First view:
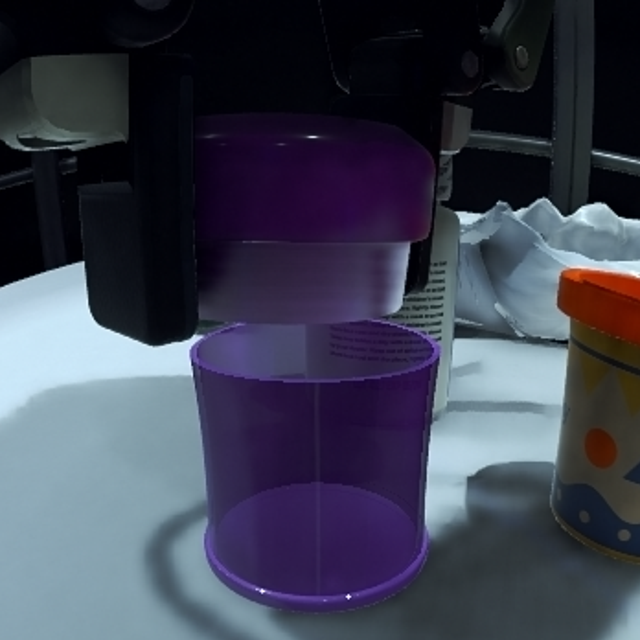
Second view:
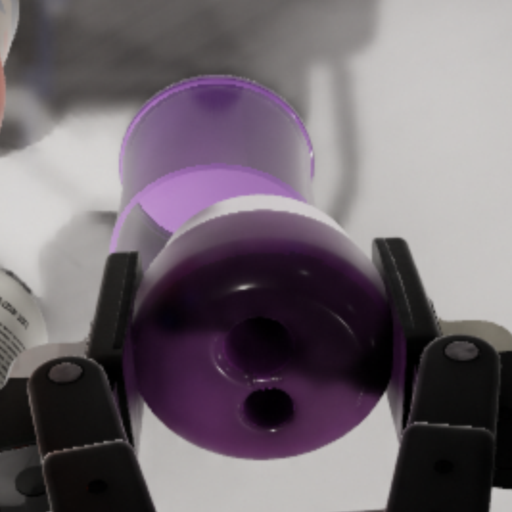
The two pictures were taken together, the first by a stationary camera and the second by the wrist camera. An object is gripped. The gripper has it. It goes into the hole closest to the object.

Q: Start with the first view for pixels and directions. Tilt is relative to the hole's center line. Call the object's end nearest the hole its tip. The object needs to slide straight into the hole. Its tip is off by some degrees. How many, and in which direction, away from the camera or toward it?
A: 2 degrees, away from the camera.
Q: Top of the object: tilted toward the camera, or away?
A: Toward
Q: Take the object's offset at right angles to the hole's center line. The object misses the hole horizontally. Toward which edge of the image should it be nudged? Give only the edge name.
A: right
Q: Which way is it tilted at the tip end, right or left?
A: left
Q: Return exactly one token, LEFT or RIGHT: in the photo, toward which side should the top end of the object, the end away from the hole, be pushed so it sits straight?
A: LEFT
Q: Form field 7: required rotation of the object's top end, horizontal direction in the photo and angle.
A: Left, 3°
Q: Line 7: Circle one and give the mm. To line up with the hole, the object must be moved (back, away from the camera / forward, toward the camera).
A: Back, away from the camera, 4.8 mm
